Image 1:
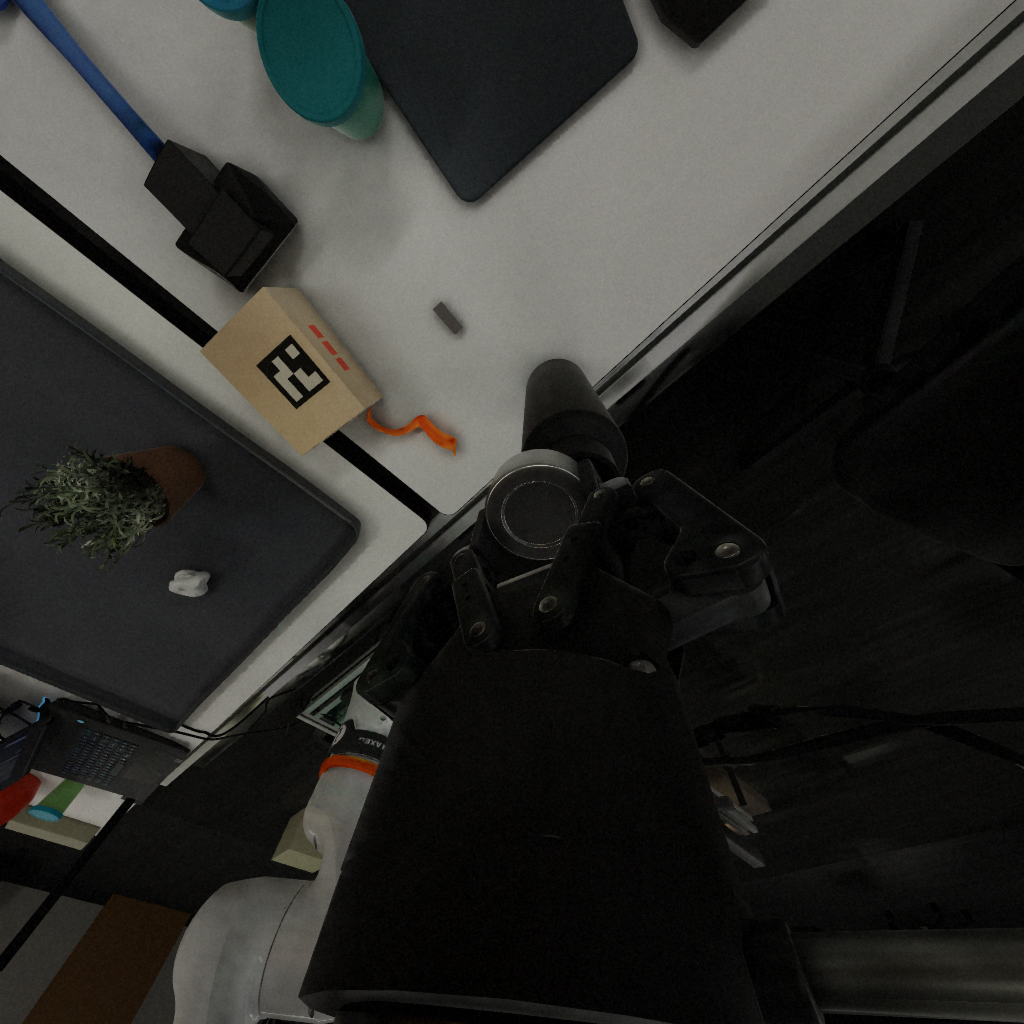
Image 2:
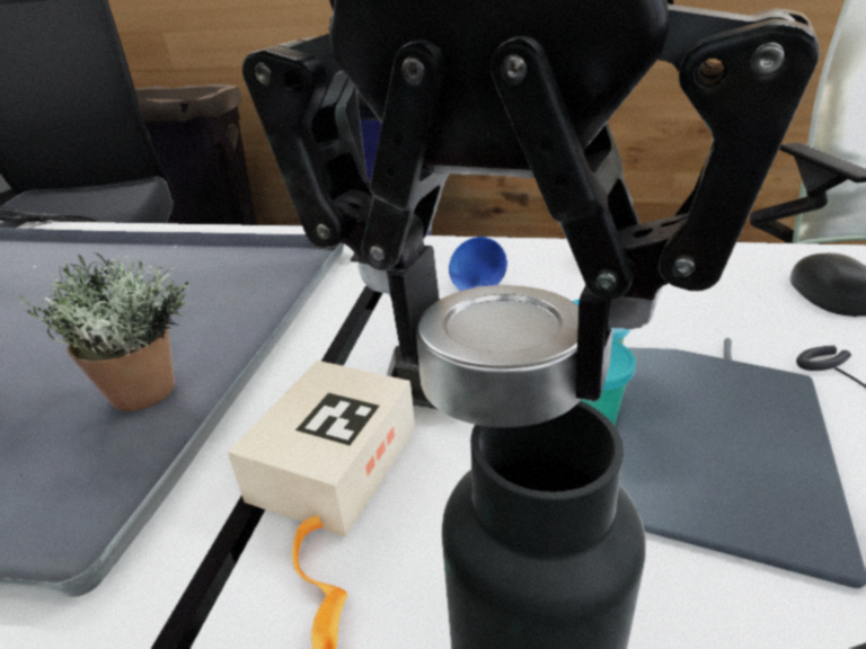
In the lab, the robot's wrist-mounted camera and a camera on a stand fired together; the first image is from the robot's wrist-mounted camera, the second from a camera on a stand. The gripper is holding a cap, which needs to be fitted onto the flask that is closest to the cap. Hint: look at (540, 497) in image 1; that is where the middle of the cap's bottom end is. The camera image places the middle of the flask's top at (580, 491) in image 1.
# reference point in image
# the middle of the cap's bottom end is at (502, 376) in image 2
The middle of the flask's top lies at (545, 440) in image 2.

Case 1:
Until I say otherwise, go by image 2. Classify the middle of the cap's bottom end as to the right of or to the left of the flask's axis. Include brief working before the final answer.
Leading end at (502, 376), flask at (545, 440)
Gap along the axis ≈ 11.1 mm
Pushed straight on, it lands at (502, 401)
Its miss has a component of 43.8 px left
Scale that way ≈ 3.0 px/mm
Offset = 43.8 / 3.0 = 14.6 mm
=> left
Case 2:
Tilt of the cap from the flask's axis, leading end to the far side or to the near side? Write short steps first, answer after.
If it were straight, the cap would be seen about 52° from end-on
It's seen about 56° from end-on
Its tail end leans 56 - 52 = 4° to the far side, so its leading end points to the near side
=> near side
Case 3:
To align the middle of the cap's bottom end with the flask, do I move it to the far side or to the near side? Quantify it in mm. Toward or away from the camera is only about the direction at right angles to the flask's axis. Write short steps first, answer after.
Image 2: leading end at (502, 376), flask at (545, 440)
Image 1: leading end at (540, 497), flask at (580, 491)
Let g be the gap along the axis, d the offset away from image 2's camera, and s the offset to the right in image 2
s ≈ -14.6 mm
In image 2 it looks 20.1 mm out along the axis: 0.73 g + 0.69 d + 0.04 s = 20.1
In image 1 it looks -2.1 mm out along the axis: 0.47 g - 0.76 d - 0.45 s = -2.1
Solving: g = 11.1 mm, d = 18.3 mm
=> near side, 18.3 mm
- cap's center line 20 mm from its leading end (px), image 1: (539, 514)
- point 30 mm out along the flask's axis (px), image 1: (587, 518)
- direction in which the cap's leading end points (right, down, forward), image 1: [0.10, -0.48, 0.87]
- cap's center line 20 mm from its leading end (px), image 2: (502, 325)
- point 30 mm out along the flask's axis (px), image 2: (549, 365)
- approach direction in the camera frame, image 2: [0.06, 0.84, 0.53]
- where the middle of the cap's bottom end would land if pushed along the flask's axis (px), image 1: (540, 488)
